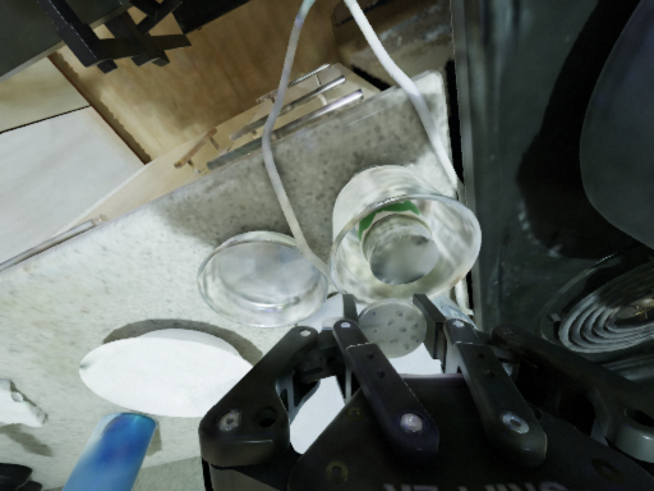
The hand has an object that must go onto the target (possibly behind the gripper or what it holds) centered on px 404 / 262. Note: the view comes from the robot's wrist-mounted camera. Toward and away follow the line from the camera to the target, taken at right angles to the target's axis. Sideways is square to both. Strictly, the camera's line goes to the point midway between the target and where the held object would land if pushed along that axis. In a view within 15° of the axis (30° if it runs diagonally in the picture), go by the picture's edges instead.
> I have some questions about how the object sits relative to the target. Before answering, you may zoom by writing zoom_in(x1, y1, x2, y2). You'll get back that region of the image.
zoom_in(270, 200, 470, 400)
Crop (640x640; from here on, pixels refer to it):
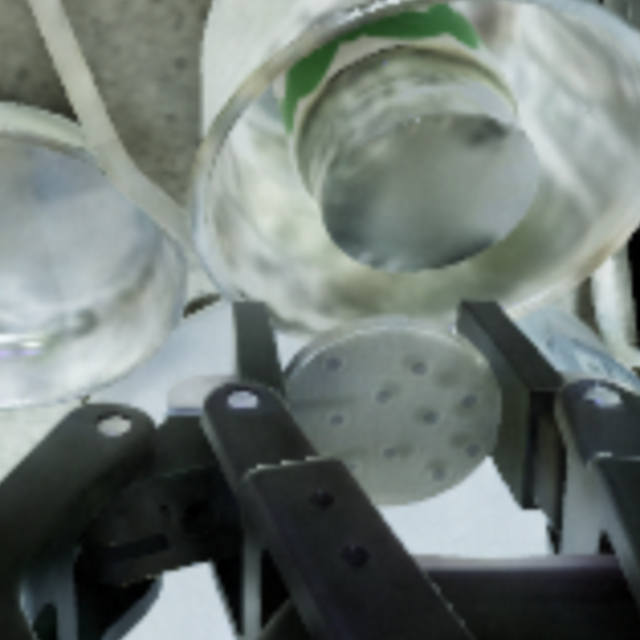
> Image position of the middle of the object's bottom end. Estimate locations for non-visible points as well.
(382, 405)
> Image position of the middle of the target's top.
(431, 200)
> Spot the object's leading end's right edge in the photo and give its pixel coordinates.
(492, 372)
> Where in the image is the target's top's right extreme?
(541, 164)
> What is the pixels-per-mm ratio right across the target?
5.5
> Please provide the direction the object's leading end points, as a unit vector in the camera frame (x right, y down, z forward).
[0.03, -0.39, 0.92]
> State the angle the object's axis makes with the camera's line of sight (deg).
41.4
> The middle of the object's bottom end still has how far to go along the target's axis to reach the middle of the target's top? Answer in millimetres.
28.4 mm
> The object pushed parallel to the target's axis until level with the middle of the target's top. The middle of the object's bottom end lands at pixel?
(347, 284)
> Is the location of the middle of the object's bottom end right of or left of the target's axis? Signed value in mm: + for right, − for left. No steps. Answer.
-20.5
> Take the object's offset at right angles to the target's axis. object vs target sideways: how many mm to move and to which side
20.5 mm, right
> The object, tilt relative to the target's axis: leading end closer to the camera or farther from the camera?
Farther
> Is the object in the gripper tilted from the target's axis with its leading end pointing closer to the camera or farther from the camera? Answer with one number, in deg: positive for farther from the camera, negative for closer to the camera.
+16.1
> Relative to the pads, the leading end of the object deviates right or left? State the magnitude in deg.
Can't tell exactly from this view: somewhere between 9.0 deg left and 25.0 deg right. I'd look again from closer, or from another side.
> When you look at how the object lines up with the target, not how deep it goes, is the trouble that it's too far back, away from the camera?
Yes
